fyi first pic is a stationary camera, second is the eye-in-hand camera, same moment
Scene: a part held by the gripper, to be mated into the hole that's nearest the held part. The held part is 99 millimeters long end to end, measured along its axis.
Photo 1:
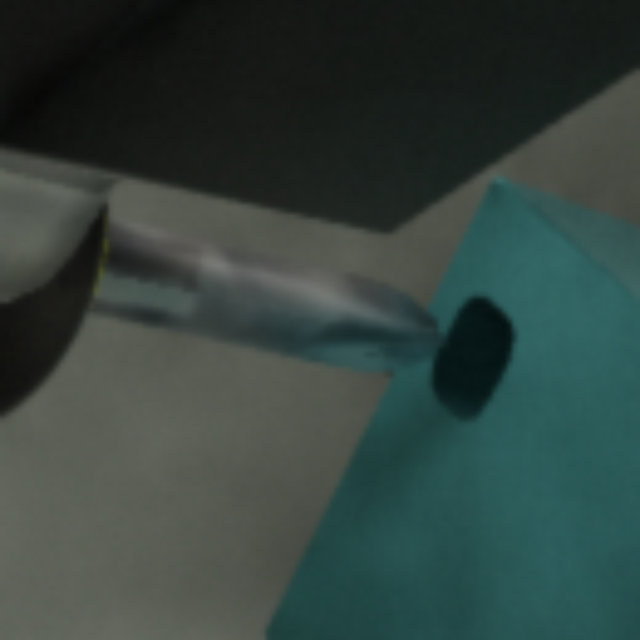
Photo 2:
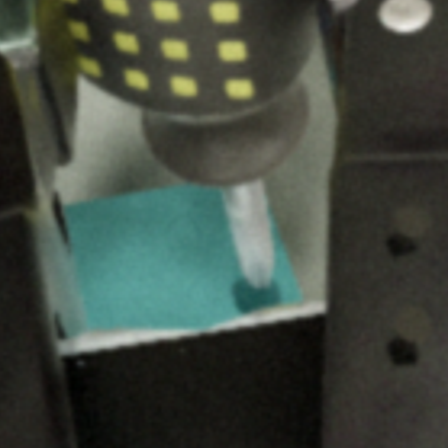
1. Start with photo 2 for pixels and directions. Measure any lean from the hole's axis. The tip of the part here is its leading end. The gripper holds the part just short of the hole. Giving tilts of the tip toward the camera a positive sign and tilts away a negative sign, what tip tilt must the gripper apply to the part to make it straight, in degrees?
+3°
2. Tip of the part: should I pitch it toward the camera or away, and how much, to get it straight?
Toward, 3°
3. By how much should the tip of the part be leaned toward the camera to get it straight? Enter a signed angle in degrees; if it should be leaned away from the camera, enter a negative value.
3°
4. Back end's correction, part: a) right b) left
a
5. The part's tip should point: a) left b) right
a
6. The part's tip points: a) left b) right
b
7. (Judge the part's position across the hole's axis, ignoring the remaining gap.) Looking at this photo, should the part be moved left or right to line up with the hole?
It should be moved left.
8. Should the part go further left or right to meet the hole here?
left
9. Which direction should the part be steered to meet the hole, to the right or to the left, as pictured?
It should be steered to the left.
